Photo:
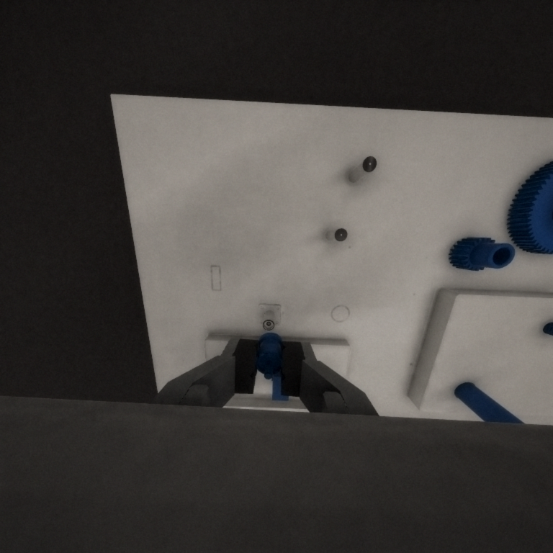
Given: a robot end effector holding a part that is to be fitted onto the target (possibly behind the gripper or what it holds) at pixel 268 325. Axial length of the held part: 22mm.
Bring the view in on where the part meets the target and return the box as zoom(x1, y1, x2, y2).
zoom(220, 300, 320, 400)
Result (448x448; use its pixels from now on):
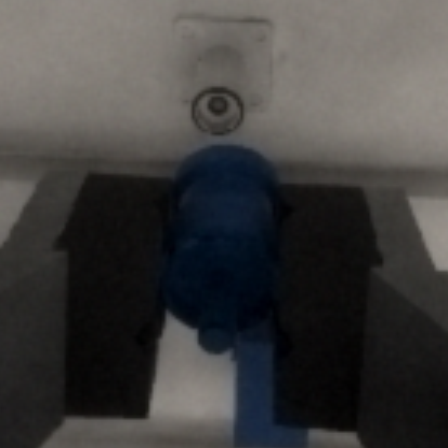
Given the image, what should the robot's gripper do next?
Shift the part 2.1 mm left and 2.2 mm farther from the camera. Then push it straight on.
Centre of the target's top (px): (217, 112)
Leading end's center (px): (226, 193)
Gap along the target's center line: 22.6 mm
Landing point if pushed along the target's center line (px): (231, 101)
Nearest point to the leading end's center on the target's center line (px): (208, 207)
